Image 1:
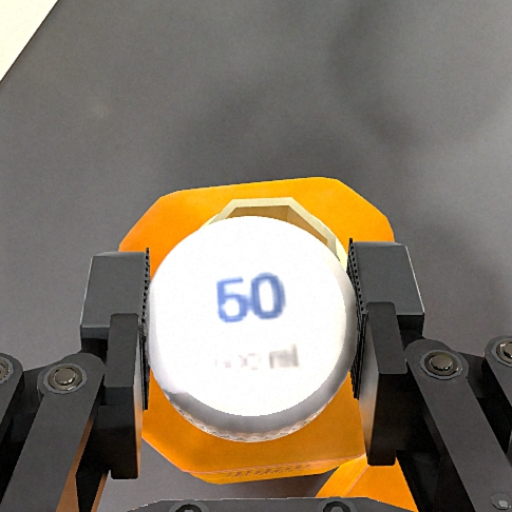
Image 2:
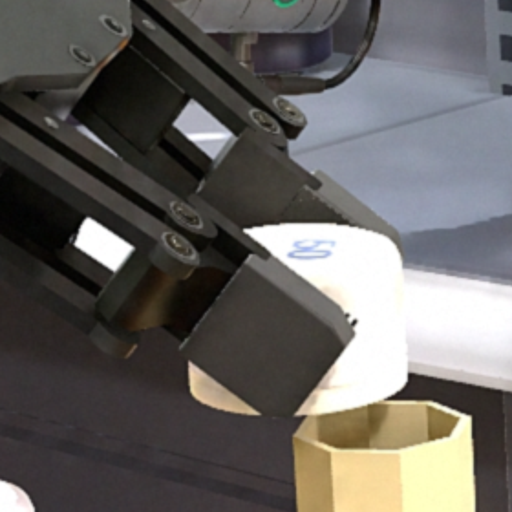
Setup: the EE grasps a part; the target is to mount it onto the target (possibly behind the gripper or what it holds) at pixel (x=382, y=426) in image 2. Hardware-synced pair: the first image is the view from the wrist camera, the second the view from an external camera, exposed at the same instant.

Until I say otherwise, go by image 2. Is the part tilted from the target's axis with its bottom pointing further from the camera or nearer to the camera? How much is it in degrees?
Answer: 1 degree further
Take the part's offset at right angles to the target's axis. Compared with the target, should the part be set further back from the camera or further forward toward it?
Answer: Further forward
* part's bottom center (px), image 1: (249, 340)
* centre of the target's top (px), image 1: (265, 268)
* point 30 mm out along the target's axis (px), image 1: (266, 226)
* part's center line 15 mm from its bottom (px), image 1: (250, 325)
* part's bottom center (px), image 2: (299, 383)
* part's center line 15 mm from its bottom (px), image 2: (293, 286)
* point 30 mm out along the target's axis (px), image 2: (371, 229)
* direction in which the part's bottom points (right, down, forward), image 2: [0.05, 0.95, 0.31]
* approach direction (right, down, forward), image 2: [0.05, 0.95, 0.30]
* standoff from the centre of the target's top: 5.6 mm
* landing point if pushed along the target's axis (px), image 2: (301, 419)
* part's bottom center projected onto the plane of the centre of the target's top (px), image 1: (250, 344)
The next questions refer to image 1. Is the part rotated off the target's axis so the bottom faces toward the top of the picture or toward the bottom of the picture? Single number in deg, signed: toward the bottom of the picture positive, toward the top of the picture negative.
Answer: 0
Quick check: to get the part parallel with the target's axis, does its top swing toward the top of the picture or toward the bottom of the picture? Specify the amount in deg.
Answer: 0 degrees
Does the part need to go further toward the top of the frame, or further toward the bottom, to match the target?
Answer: Further toward the top
